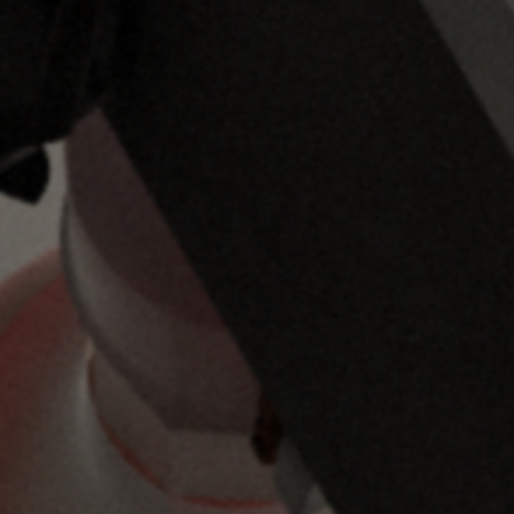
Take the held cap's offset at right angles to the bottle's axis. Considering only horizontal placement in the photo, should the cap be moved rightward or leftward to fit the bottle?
It should be moved leftward.

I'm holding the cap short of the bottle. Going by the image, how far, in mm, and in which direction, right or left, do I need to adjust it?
1.9 mm, left

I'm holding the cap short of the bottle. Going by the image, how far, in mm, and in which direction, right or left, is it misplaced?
1.9 mm, right
